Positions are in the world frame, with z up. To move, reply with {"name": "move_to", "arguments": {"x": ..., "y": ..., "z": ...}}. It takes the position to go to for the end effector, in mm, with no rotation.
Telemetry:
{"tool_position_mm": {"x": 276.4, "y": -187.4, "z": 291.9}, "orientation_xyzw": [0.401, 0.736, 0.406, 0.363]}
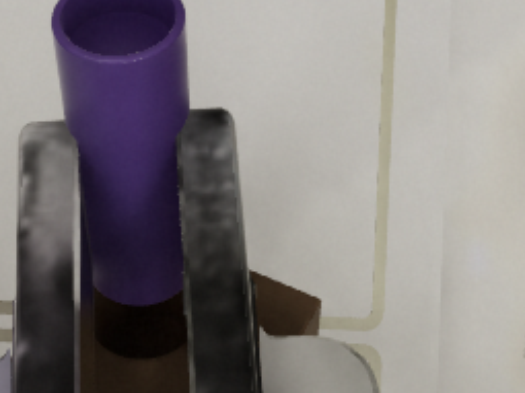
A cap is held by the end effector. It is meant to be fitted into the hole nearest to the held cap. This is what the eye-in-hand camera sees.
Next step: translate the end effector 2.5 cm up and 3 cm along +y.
{"name": "move_to", "arguments": {"x": 276.4, "y": -157.4, "z": 316.9}}
